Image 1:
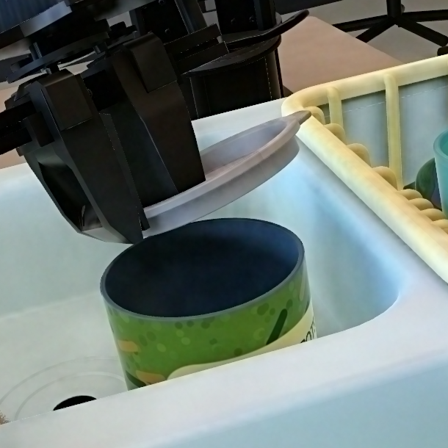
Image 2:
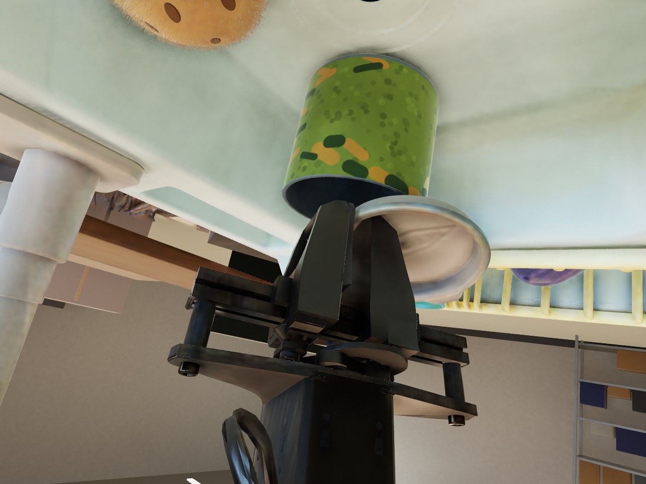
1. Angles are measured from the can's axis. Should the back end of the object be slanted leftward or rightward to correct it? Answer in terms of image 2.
It should be slanted leftward.
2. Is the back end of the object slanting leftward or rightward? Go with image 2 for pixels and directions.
It slants rightward.
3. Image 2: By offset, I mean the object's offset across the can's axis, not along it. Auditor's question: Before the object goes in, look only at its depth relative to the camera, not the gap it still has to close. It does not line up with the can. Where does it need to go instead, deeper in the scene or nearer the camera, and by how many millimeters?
Deeper in the scene, 2 mm
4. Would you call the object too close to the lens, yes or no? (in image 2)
Yes
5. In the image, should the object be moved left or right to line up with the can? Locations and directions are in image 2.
Left
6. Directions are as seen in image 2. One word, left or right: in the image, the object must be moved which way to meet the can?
left
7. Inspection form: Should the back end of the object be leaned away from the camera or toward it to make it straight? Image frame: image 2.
The back end should be leaned 20° away from the camera.
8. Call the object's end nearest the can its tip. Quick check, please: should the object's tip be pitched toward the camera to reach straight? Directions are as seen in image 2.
Yes
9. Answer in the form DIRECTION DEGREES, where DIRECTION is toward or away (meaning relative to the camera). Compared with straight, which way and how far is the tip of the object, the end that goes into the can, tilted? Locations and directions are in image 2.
away 20
